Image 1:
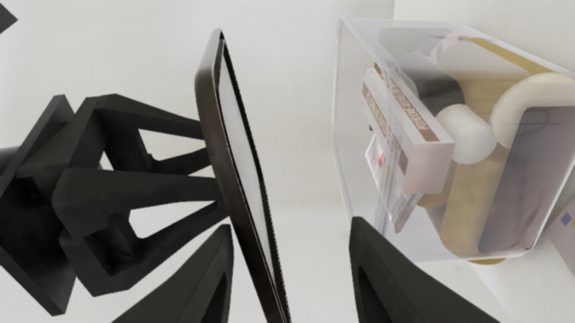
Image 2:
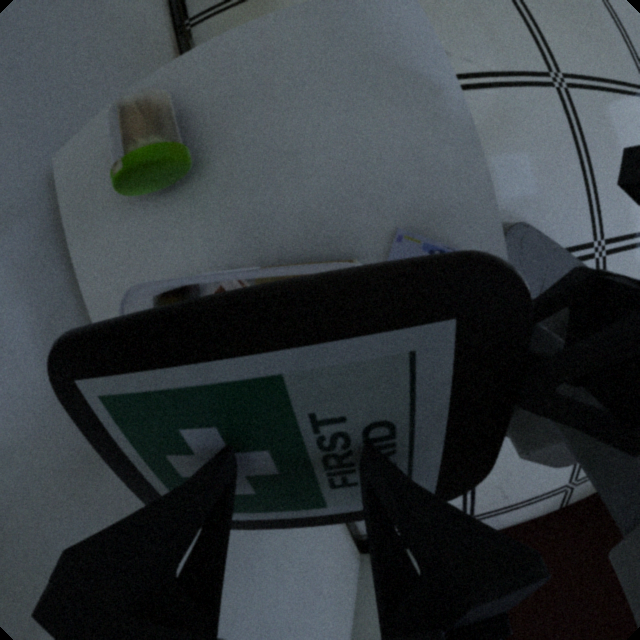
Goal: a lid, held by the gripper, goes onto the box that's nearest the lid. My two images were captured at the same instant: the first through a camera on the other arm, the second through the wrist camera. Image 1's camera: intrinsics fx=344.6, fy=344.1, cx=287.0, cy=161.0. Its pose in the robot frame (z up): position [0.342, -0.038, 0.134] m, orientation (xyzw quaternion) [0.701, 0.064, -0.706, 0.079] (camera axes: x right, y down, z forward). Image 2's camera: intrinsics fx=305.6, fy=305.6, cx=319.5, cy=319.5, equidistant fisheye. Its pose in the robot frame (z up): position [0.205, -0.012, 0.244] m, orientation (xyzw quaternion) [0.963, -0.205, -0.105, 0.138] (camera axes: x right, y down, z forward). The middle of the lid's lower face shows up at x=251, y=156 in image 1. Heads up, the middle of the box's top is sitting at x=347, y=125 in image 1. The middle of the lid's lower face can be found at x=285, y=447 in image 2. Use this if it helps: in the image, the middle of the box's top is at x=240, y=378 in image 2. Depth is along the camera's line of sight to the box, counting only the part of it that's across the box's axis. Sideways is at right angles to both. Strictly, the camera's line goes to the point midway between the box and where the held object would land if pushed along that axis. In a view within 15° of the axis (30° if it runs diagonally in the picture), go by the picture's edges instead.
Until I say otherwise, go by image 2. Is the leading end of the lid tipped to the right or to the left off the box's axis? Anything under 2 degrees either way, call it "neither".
left
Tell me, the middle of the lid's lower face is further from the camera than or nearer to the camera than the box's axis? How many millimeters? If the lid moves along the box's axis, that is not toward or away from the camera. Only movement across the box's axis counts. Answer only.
nearer, 28.6 mm
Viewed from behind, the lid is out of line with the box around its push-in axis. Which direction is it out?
Counterclockwise
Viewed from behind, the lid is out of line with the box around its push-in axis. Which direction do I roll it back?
Clockwise
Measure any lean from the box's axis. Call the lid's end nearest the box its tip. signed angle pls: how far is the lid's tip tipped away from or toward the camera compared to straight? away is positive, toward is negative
-3°
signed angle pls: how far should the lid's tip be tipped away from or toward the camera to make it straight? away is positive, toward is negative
+3°
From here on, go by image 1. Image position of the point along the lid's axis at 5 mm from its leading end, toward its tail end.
x=243, y=158
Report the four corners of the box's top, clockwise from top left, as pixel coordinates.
x=336, y=5, x=397, y=77, x=364, y=298, x=329, y=142
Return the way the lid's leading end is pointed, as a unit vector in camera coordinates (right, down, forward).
[0.97, -0.25, 0.04]
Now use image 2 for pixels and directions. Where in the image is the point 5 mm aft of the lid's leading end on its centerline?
x=285, y=457
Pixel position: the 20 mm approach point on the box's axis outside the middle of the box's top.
x=227, y=394
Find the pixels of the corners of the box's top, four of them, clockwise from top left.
x=109, y=287, x=393, y=259, x=391, y=460, x=158, y=441
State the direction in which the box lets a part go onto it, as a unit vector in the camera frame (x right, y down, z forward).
[0.14, -0.31, 0.94]
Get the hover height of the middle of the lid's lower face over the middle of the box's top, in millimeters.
62.7 mm
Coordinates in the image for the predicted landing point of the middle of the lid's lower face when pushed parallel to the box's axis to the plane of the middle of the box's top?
x=312, y=373
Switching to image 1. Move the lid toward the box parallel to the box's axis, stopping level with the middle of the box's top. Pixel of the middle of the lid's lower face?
x=360, y=154
